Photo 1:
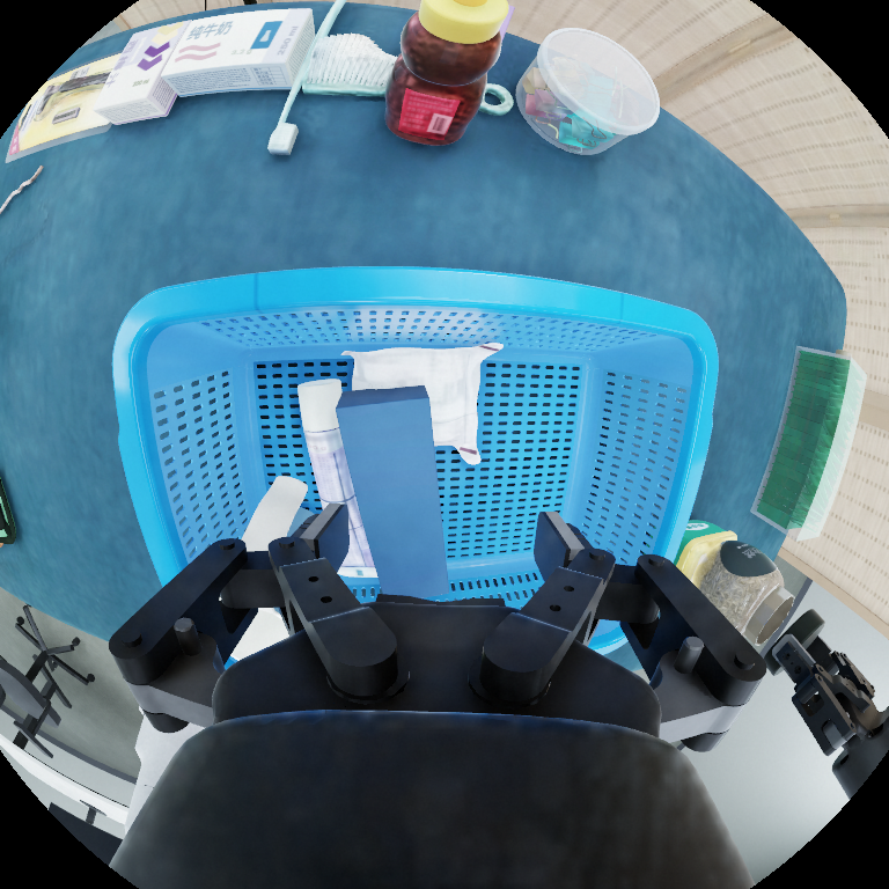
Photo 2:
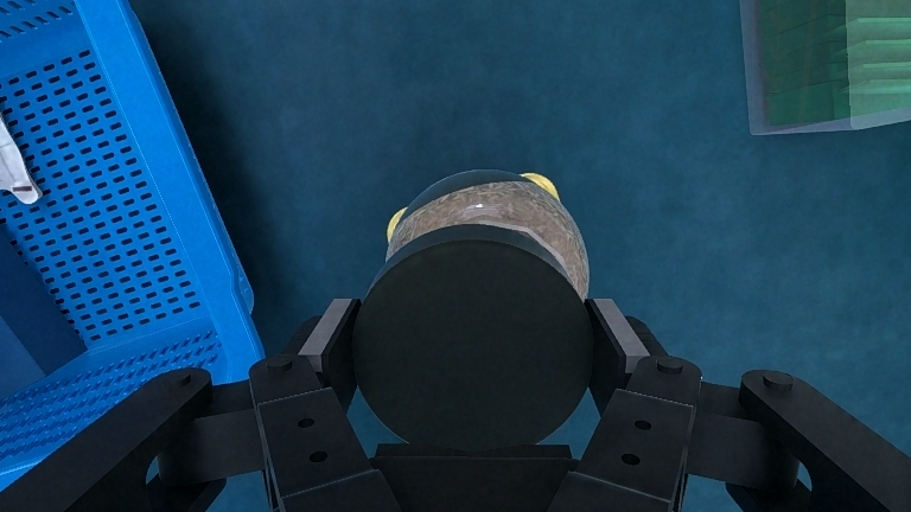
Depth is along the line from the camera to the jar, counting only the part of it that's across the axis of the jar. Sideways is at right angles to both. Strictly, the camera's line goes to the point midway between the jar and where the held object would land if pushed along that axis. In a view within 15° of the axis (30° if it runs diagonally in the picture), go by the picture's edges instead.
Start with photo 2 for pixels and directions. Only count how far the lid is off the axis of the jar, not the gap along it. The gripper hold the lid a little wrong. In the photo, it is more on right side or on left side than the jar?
Left side
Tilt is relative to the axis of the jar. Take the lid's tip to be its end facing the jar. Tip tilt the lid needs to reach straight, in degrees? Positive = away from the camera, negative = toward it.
+7°
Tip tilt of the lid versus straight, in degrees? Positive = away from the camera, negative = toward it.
-7°
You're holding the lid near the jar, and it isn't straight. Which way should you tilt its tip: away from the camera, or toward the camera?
away
